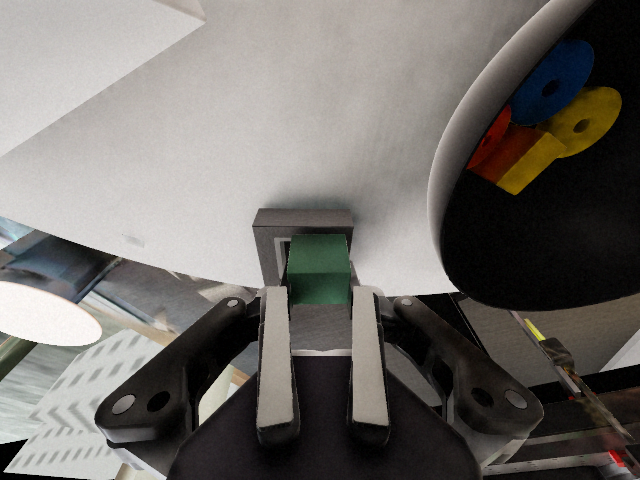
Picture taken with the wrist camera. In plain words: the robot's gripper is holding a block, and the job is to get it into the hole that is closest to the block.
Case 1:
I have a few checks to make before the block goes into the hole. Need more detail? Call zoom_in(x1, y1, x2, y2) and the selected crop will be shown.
zoom_in(240, 190, 370, 320)
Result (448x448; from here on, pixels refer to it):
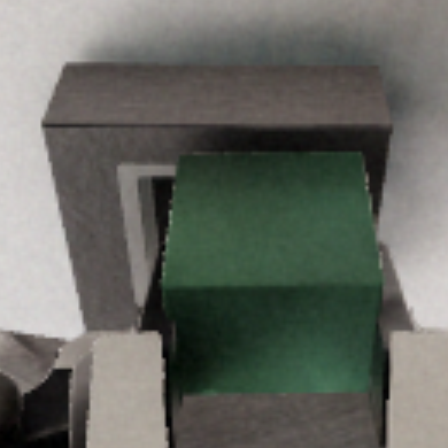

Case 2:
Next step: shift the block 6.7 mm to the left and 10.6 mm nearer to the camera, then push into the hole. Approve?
Not yet. That move goes the wrong way. Shift the block 6.7 mm to the left and 10.6 mm further from the camera. Then slide it straight in.

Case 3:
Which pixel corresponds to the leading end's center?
(270, 207)

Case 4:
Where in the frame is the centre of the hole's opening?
(240, 241)

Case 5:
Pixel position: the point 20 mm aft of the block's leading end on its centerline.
(272, 277)

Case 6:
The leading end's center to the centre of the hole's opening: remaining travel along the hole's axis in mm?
0.9 mm
